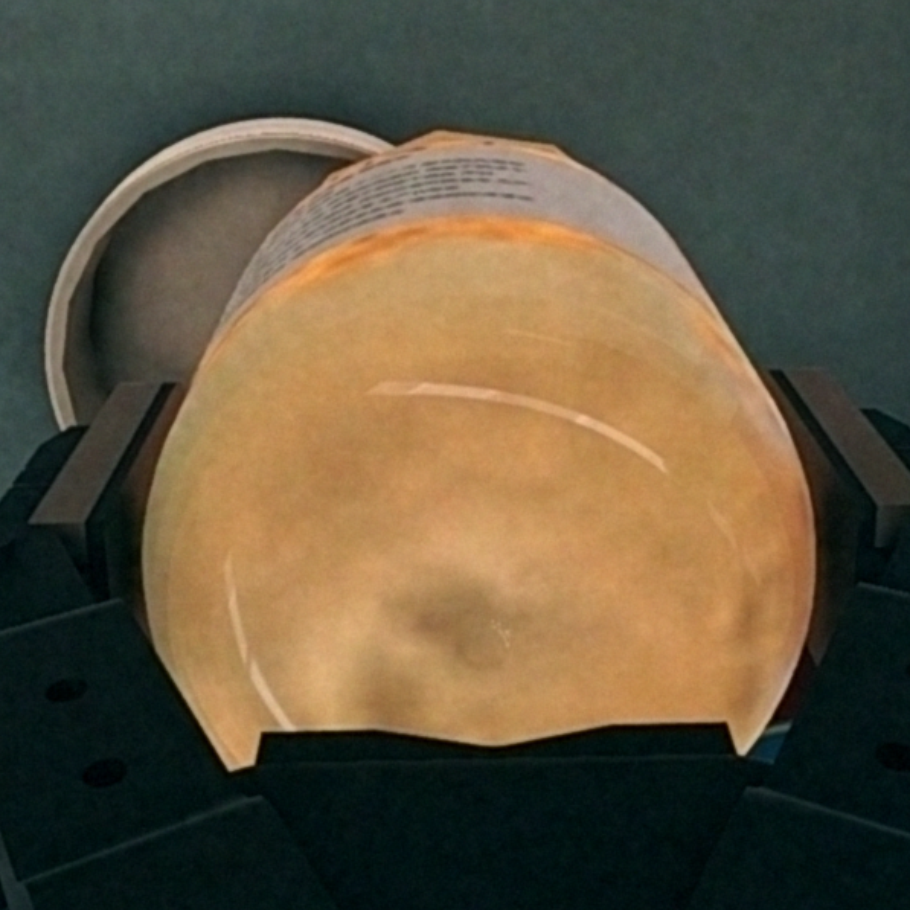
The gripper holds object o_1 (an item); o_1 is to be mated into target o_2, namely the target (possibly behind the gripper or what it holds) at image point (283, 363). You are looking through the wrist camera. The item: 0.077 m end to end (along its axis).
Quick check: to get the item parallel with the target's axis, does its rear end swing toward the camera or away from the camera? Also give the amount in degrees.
1° toward
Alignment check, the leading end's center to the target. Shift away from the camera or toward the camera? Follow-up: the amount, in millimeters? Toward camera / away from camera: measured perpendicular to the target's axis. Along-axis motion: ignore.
3.1 mm away
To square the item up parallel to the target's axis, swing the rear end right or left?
Right
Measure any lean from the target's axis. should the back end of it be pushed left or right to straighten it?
right
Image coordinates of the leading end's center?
(466, 341)
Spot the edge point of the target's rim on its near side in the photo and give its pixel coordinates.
(267, 150)
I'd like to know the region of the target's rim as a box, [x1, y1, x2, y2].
[64, 149, 497, 556]
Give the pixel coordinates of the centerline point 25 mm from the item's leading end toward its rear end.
(469, 409)
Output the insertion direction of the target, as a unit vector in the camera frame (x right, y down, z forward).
[-0.07, -0.25, 0.97]
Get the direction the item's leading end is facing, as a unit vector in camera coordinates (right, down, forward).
[-0.01, -0.27, 0.96]
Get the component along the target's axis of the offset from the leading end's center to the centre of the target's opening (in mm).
4.1
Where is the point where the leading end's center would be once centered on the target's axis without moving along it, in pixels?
(282, 372)
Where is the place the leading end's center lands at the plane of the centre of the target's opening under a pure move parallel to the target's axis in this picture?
(463, 332)
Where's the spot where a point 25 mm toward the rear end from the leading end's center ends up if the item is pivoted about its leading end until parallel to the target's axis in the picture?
(483, 405)
